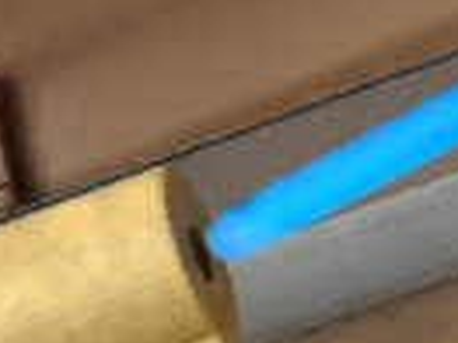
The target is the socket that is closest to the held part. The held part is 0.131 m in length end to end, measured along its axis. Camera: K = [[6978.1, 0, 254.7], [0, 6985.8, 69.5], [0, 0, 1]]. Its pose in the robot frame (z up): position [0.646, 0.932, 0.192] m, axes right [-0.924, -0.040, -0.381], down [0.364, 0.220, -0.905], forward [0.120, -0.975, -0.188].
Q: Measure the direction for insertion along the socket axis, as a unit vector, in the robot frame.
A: [1.00, -0.09, 0.00]
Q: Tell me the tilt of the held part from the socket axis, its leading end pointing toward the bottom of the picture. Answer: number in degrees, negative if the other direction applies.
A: +8
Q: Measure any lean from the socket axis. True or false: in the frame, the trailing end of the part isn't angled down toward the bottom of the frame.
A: True
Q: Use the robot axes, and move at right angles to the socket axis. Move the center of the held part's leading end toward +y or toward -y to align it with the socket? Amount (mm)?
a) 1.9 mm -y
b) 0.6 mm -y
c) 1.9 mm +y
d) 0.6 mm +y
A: c
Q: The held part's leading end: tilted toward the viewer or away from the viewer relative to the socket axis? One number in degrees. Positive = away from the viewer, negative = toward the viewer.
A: -4
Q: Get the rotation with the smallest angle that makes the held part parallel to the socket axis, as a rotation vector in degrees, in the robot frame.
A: [-1, -7, -6]
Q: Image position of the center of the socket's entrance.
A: (200, 253)
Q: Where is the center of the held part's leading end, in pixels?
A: (209, 247)
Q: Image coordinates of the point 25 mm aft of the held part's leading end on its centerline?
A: (409, 141)
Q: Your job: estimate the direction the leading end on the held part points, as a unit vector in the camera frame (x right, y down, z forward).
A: [-0.87, 0.47, 0.13]
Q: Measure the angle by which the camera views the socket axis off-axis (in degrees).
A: 77 deg
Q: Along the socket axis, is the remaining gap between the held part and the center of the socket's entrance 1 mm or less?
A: yes
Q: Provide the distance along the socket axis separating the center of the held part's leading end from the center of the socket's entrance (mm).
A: 0.7 mm
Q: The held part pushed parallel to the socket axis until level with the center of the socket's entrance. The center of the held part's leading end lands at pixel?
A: (203, 249)
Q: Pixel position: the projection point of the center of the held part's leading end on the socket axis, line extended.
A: (206, 251)
